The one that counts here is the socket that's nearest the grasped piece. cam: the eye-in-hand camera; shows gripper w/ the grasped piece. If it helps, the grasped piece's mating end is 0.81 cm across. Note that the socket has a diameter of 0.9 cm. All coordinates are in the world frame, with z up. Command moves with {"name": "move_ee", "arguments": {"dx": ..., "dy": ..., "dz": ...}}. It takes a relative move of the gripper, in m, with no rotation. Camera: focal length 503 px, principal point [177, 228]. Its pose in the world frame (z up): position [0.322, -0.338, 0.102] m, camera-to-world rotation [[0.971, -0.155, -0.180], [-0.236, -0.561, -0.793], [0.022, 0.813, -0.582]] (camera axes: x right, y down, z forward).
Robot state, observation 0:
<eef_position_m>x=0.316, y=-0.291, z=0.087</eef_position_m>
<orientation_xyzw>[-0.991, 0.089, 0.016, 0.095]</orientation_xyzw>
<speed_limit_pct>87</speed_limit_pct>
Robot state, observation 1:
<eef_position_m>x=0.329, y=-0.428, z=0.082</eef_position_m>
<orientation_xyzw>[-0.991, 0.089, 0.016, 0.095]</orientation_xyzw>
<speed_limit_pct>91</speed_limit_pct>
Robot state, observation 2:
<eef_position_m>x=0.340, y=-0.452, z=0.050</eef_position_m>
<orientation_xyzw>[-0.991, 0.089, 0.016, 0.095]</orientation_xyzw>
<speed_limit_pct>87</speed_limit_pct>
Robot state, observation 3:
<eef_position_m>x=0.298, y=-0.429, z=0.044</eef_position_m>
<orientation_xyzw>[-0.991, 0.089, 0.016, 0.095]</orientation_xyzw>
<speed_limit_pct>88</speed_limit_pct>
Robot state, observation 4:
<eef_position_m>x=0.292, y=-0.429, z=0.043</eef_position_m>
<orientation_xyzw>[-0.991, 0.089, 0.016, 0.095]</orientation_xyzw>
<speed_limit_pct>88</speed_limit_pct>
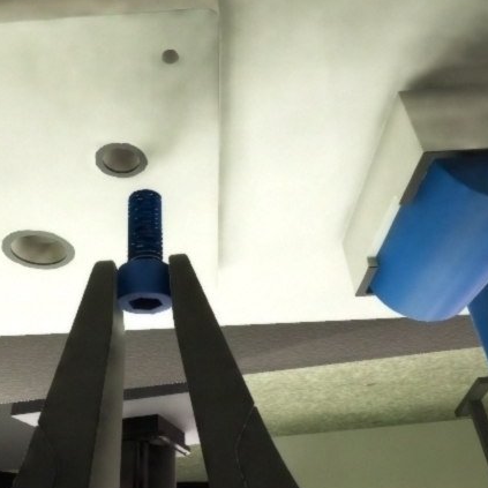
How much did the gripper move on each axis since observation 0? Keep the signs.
x=-0.024, y=-0.138, z=-0.044
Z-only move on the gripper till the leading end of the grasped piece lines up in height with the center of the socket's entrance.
{"name": "move_ee", "arguments": {"dx": 0.000, "dy": 0.000, "dz": -0.009}}
